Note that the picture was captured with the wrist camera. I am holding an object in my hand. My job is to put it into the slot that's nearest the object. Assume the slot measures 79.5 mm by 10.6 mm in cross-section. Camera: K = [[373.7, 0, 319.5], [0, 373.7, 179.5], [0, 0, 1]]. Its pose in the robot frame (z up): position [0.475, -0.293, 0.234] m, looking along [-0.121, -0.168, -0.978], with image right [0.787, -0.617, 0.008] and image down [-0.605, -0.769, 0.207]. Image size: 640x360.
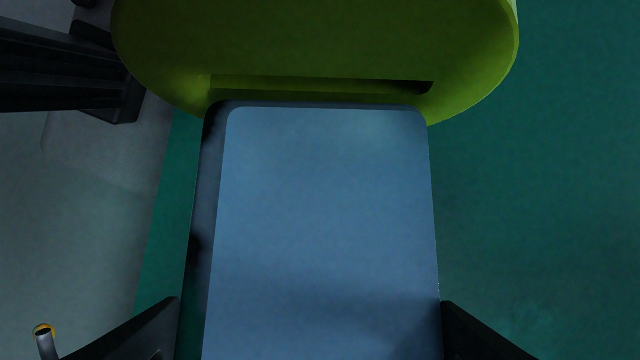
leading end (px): (315, 104)
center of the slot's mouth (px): (315, 84)
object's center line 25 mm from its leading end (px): (313, 169)
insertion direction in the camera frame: [0.03, -0.98, 0.22]
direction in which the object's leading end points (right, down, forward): [0.02, -0.95, 0.31]
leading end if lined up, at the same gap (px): (314, 95)
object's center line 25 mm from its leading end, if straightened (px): (312, 171)
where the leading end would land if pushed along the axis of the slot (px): (315, 93)

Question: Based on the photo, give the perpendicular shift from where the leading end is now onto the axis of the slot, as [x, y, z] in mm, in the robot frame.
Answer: [1.6, 2.2, 6.0]

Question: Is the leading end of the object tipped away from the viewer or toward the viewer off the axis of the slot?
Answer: away

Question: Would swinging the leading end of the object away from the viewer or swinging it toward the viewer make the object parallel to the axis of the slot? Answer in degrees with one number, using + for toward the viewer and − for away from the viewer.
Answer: 5

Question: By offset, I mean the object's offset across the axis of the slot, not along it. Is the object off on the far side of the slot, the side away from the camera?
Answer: Yes
